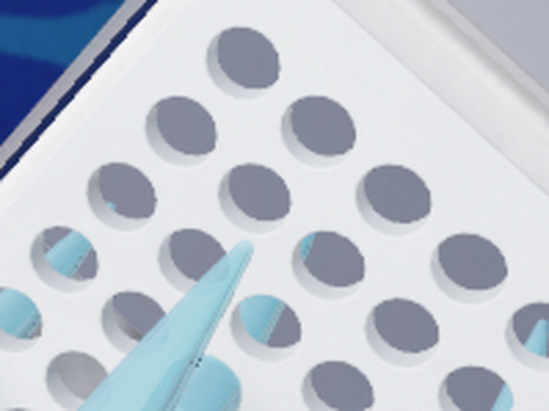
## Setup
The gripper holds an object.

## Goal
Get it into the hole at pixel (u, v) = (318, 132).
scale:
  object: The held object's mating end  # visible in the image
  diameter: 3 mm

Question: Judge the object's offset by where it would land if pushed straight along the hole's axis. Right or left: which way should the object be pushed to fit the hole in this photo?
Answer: It should be pushed to the left.

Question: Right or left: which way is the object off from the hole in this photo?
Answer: It's off to the right.

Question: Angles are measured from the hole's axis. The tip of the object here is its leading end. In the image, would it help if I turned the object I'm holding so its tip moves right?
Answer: No

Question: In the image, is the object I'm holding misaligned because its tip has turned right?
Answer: Yes

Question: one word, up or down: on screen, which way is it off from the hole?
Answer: up

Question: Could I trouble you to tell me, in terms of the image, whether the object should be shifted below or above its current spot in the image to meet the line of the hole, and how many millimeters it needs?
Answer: Below, 3 mm

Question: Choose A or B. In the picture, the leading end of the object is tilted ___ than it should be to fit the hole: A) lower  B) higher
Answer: B

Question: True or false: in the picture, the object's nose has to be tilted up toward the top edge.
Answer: False

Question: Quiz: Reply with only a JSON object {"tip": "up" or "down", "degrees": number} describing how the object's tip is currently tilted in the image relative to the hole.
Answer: {"tip": "up", "degrees": 3}
